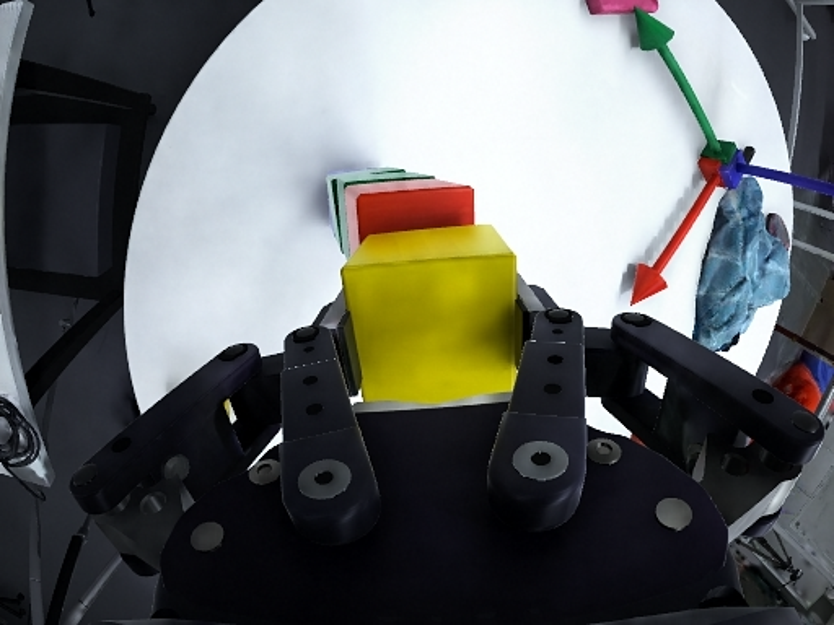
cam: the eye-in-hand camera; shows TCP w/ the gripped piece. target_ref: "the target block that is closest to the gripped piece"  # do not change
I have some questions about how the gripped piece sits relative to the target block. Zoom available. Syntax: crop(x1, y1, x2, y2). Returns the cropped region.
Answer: crop(220, 100, 580, 460)
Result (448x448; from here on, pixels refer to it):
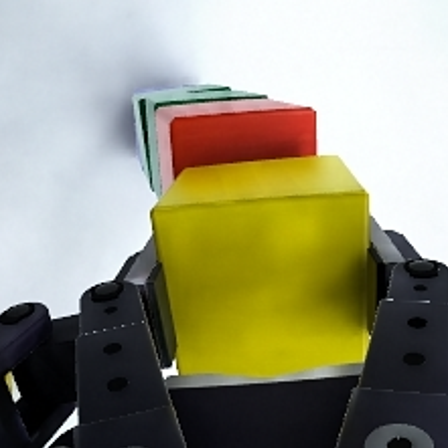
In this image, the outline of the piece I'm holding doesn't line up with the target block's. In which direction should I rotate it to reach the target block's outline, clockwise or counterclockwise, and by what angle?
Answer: Clockwise, 3°.
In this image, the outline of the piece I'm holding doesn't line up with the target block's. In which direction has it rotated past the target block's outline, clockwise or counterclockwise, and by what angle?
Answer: Counterclockwise, 3°.
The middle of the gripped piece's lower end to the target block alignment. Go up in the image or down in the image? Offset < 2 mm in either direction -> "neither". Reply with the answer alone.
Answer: up
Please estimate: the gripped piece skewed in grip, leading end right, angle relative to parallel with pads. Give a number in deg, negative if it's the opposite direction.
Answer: 0
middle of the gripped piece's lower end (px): [267, 234]
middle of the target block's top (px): [249, 184]
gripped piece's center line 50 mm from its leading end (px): [270, 303]
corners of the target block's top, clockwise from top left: [168, 118], [318, 107], [318, 242], [182, 263]
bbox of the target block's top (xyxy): [168, 107, 318, 263]
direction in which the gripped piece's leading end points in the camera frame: [0.03, -0.38, 0.92]
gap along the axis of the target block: 9 mm
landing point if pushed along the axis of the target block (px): [258, 225]
